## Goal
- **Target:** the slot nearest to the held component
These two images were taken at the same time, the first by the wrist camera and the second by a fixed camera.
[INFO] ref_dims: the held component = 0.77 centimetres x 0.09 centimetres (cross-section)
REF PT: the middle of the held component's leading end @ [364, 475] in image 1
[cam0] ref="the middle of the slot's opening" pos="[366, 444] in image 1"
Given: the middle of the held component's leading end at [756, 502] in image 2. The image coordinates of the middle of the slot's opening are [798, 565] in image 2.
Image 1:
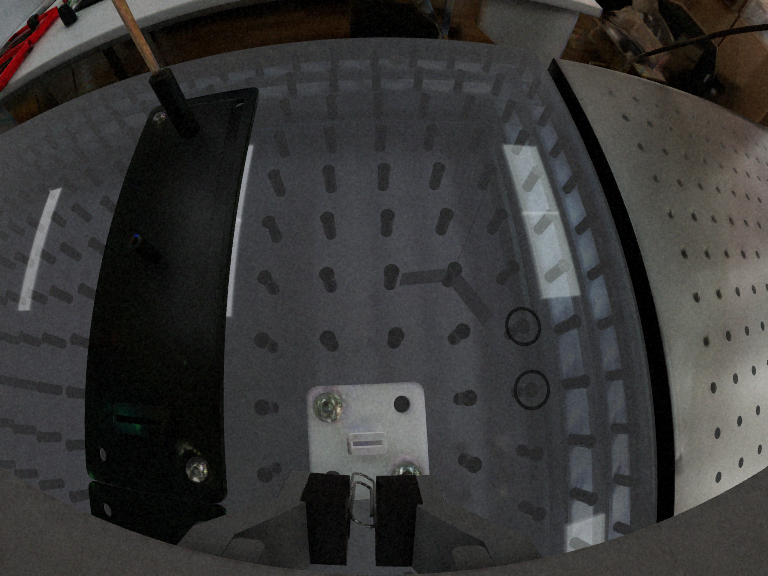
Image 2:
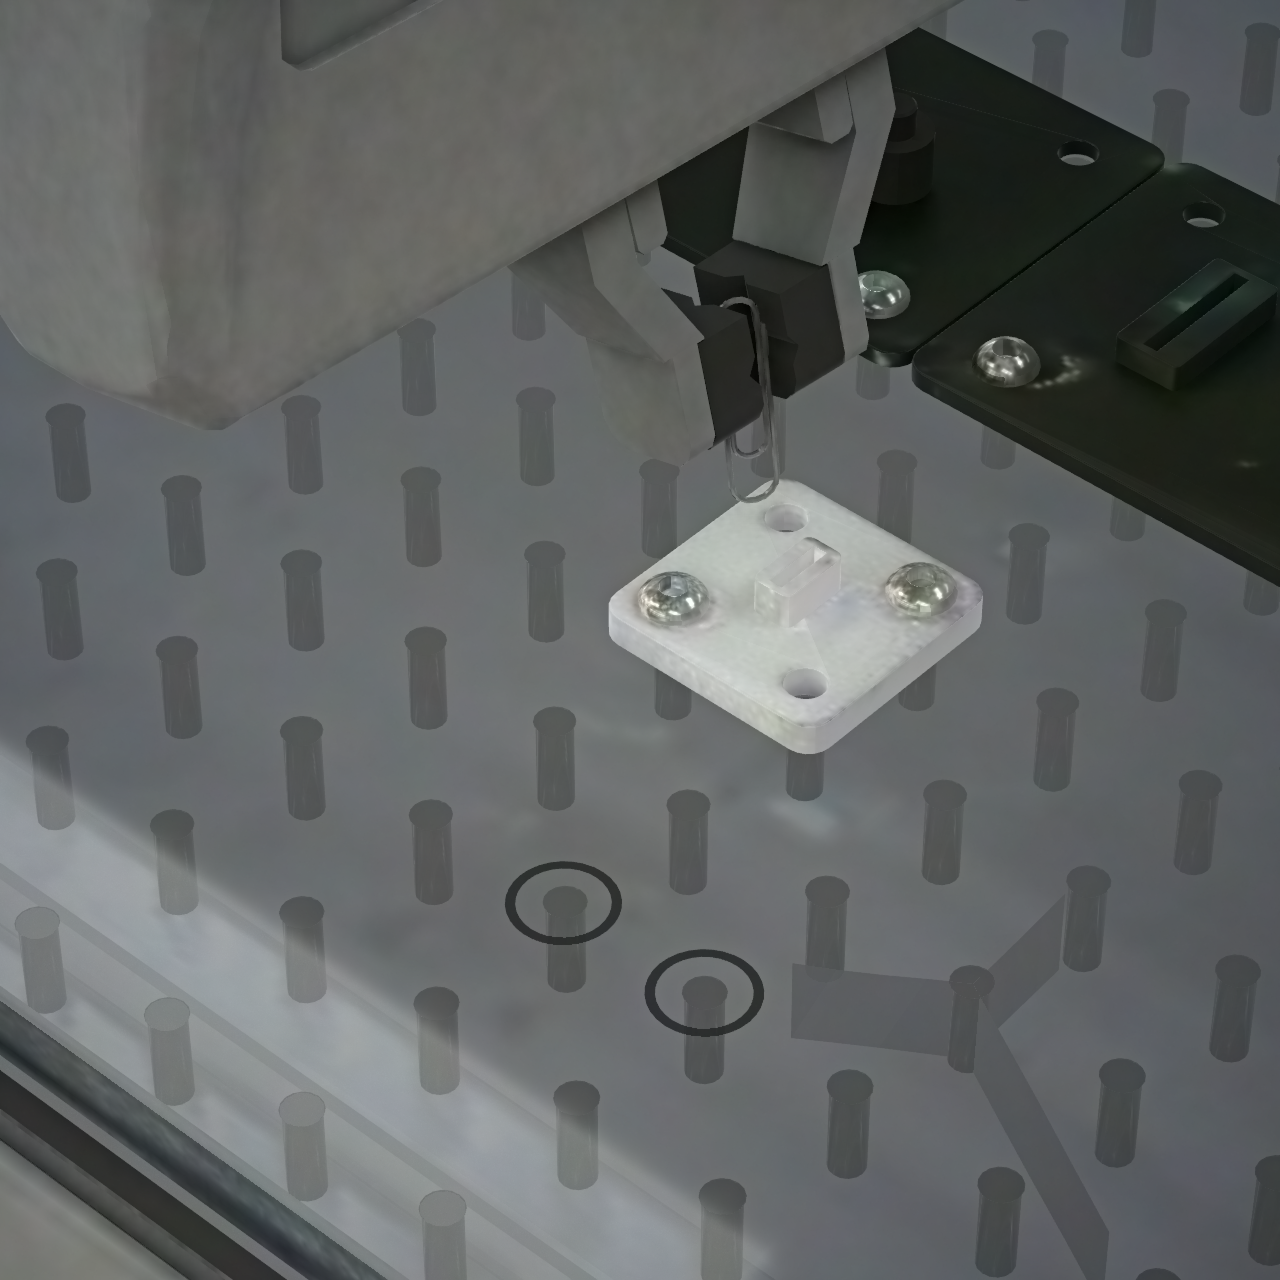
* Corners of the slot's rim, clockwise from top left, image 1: [351, 441], [382, 440], [382, 447], [351, 448]
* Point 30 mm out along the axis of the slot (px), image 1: [365, 457]
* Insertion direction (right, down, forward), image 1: [-0.03, 0.32, 0.95]
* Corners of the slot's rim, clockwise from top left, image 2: [769, 579], [814, 545], [826, 552], [781, 586]
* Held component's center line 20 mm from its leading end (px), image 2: [745, 385]
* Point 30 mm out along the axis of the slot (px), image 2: [802, 402]
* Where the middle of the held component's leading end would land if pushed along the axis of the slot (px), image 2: [755, 533]
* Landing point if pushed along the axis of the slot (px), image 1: [364, 471]
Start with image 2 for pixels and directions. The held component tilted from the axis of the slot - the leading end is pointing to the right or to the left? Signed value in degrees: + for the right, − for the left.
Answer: 5
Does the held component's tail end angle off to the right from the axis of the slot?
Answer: No
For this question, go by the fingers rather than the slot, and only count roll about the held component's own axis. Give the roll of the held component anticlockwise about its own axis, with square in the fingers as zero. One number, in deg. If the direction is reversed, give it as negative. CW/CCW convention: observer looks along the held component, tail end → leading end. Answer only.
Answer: -25
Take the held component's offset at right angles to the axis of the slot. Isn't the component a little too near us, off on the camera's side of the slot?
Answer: No
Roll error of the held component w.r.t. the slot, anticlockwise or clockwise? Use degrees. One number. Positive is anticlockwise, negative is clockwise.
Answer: -30
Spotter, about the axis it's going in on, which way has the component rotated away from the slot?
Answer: Clockwise
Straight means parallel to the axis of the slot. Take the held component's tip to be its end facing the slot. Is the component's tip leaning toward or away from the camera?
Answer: It's leaning toward the camera.
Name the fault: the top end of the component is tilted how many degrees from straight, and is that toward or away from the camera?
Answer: 5 degrees away from the camera
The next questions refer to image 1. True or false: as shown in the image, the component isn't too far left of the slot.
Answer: False
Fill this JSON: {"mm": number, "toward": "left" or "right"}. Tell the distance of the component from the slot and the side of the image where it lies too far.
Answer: {"mm": 0.7, "toward": "left"}
